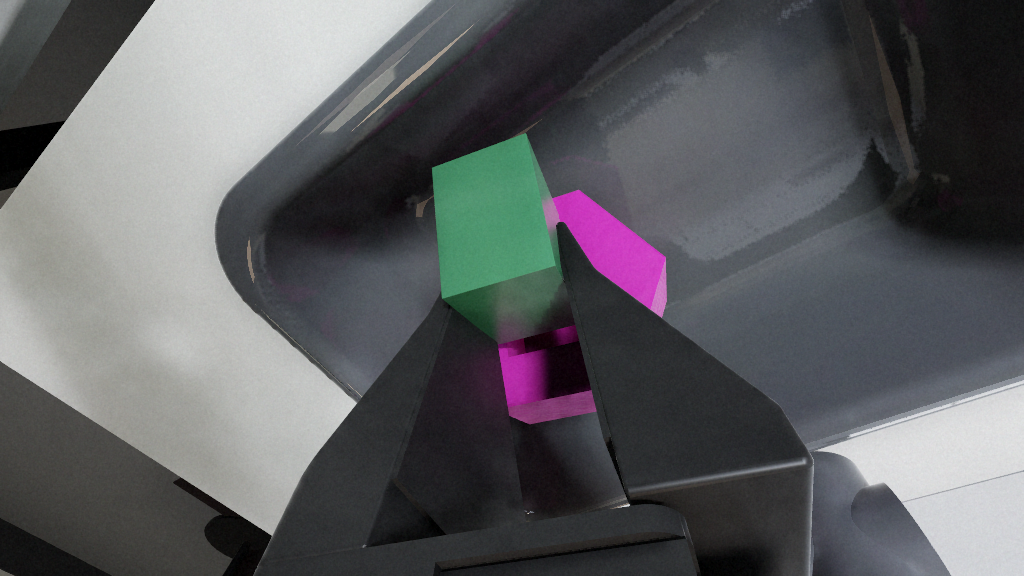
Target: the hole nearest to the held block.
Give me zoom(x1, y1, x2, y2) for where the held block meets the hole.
zoom(460, 210, 700, 450)
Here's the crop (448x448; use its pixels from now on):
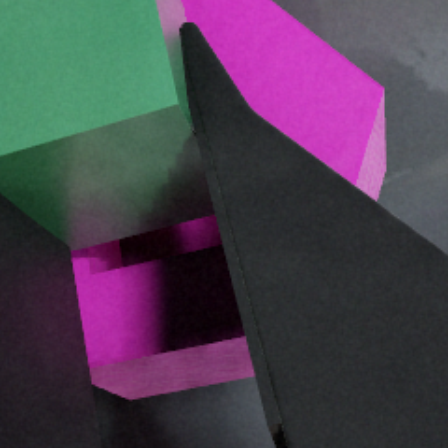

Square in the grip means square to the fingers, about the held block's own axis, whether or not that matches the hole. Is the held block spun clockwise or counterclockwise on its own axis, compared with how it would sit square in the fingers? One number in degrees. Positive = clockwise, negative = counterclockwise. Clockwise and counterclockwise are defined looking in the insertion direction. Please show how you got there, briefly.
Across its leading end, its midline runs from (56, 144) to (206, 100)
Square in the fingers, that would run from (56, 144) to (206, 100)
So it's rolled about 0°
Answer: 0

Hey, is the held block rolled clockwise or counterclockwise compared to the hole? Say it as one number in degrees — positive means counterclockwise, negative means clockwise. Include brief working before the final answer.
Across its leading end, its midline runs from (56, 144) to (206, 100)
Matched to the hole, that would run from (56, 143) to (206, 102)
So it's rolled about 1° counterclockwise
Answer: 1

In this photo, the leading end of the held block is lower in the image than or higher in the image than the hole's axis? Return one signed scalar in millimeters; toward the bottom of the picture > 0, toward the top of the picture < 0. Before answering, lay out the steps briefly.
Leading end at (130, 123), hole at (149, 149)
Gap along the axis ≈ 8.0 mm
Pushed straight in, it lands at (143, 142)
Its miss has a component of 7.5 px toward the top of the picture
Scale that way ≈ 5.25 px/mm
Offset = 7.5 / 5.25 = 1.4 mm
Answer: -1.4

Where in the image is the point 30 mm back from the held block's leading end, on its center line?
(66, 27)

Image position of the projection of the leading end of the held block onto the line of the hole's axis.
(136, 130)

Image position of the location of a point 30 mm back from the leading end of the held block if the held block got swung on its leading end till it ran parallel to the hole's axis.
(64, 26)
